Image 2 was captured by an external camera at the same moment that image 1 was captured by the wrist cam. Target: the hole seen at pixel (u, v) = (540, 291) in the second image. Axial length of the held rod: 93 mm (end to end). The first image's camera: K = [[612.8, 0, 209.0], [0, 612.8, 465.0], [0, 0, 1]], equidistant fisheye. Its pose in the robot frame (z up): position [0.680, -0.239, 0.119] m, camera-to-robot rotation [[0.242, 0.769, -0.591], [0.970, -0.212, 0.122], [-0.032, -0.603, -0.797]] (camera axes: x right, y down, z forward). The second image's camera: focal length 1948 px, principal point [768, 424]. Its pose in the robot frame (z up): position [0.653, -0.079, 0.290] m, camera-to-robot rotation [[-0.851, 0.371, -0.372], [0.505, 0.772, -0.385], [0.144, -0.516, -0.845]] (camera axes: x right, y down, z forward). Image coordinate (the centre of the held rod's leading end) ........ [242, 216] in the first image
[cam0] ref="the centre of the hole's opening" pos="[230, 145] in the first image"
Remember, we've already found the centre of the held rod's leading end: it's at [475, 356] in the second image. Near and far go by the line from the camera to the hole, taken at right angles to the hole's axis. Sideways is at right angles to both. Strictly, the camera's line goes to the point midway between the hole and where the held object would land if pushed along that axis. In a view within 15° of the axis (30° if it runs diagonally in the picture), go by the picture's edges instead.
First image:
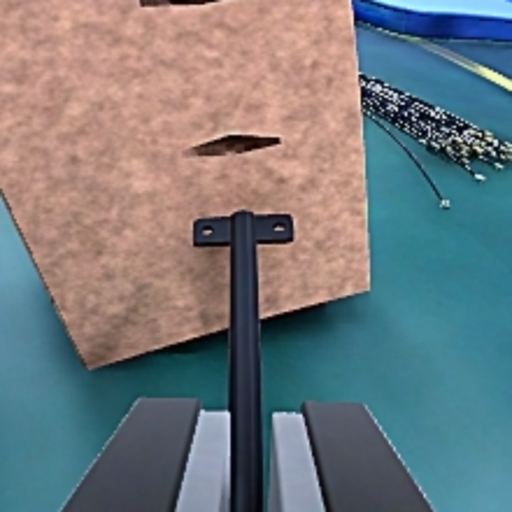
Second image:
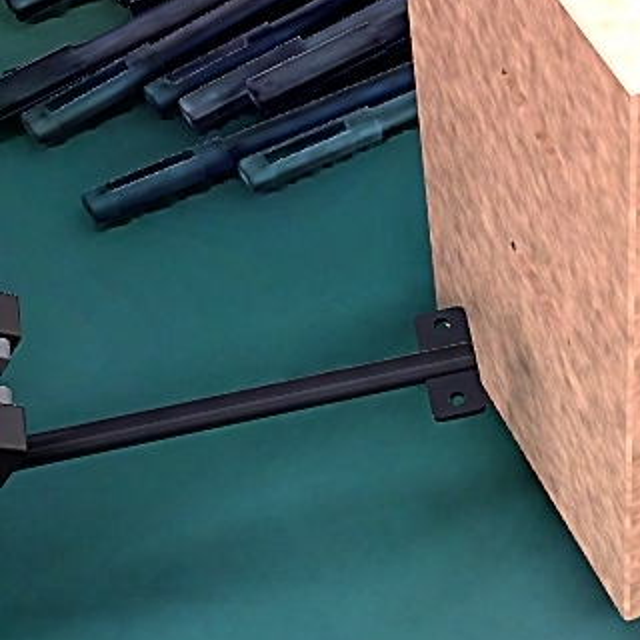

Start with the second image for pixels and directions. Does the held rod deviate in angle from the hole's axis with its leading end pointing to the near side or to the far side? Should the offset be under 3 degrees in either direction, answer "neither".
near side
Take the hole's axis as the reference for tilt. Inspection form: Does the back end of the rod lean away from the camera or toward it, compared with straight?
The back end leans 14° away from the camera.
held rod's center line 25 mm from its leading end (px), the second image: [295, 394]
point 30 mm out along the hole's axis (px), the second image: [329, 363]
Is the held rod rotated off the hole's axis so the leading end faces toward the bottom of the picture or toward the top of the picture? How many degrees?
down, 7 degrees
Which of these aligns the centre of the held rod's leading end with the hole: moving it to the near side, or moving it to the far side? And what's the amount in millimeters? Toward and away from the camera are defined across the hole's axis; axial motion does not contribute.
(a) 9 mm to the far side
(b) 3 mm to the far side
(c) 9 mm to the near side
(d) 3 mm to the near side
c
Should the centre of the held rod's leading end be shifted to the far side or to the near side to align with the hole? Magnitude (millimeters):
near side, 9 mm
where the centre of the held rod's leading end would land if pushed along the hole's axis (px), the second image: [536, 334]
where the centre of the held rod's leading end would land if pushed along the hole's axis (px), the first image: [231, 194]
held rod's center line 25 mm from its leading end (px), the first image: [244, 313]
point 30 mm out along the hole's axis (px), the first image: [277, 221]
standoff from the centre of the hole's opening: 9 mm
